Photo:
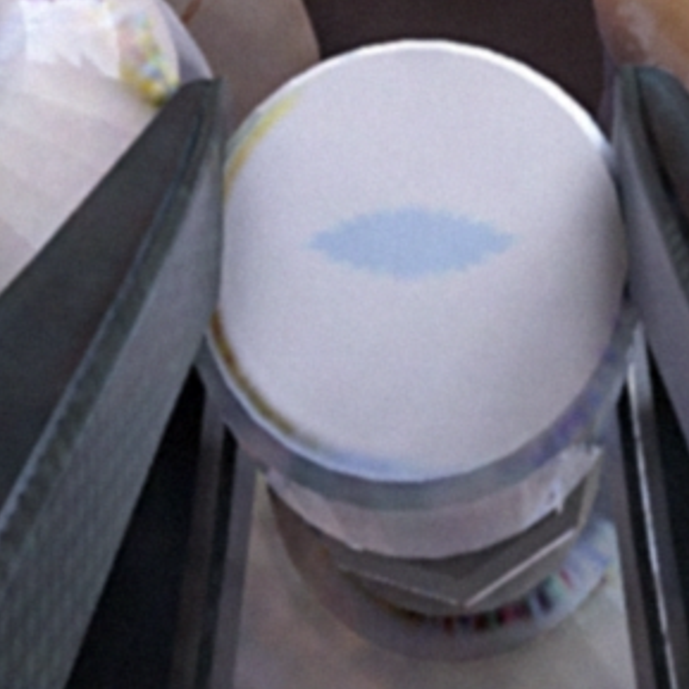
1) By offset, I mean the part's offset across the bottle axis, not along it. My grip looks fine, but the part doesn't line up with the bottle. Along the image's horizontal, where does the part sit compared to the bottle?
To the left of it.
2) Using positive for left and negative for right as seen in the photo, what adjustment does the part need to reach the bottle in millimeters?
-1.1 mm
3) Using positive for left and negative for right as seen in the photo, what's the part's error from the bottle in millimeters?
+1.1 mm
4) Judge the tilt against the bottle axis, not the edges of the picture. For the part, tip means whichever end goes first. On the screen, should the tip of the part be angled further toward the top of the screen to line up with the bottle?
Yes
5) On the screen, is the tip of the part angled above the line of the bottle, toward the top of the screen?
No
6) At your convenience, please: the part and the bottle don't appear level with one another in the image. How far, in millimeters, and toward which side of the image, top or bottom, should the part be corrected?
Toward the bottom, 5.0 mm
